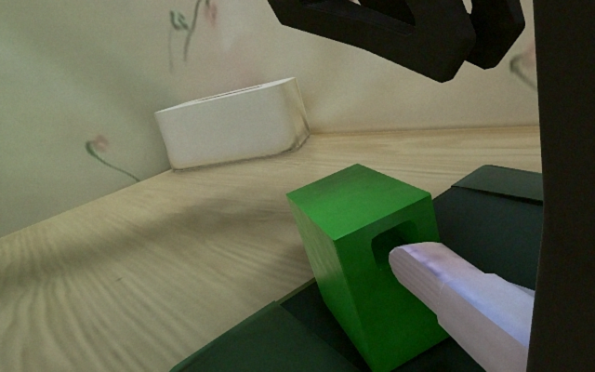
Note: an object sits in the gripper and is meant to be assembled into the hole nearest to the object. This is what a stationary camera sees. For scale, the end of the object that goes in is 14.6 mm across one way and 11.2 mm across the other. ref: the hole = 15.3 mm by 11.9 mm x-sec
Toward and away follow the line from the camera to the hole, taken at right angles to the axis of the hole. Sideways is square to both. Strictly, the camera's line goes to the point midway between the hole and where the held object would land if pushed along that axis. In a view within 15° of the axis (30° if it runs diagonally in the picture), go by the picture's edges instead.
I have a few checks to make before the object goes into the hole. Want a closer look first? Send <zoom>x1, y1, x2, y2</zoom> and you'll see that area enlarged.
<zoom>300, 112, 560, 372</zoom>
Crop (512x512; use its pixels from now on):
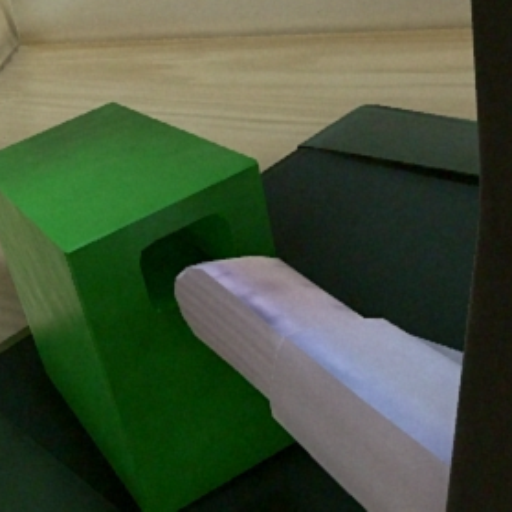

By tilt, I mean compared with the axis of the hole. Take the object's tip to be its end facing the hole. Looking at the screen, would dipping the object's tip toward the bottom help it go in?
Yes

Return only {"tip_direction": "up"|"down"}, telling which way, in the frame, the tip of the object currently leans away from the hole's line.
{"tip_direction": "up"}

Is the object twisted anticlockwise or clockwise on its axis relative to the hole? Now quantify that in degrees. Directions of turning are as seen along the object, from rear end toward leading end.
clockwise, 19 deg

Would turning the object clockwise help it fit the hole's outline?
No.

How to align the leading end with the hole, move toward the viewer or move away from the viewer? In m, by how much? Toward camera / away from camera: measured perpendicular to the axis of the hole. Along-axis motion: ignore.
toward, 0.001 m

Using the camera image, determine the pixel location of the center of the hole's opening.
(189, 262)

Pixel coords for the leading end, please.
(215, 279)

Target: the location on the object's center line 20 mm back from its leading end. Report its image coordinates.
(319, 361)

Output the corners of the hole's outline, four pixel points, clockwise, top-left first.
(135, 250), (225, 206), (240, 273), (154, 317)

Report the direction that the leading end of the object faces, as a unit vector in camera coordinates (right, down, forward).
[-0.30, -0.28, 0.91]

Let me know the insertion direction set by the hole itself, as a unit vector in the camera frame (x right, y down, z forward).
[-0.32, -0.25, 0.91]

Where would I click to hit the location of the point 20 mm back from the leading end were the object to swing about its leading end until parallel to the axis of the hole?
(323, 355)

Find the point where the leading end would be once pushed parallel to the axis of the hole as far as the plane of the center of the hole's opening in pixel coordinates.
(192, 263)
